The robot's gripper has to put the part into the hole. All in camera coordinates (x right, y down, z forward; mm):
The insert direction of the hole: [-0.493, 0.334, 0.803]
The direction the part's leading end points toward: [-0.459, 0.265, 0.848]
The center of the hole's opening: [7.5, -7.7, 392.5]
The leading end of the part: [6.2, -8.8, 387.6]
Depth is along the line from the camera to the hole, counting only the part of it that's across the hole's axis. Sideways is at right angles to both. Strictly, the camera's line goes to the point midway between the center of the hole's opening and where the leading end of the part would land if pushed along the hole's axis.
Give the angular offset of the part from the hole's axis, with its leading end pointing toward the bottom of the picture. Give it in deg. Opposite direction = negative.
-2.1
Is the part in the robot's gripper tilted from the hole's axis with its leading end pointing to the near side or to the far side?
far side
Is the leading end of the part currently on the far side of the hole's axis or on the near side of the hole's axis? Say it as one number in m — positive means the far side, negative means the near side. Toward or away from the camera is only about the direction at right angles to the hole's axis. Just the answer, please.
-0.003
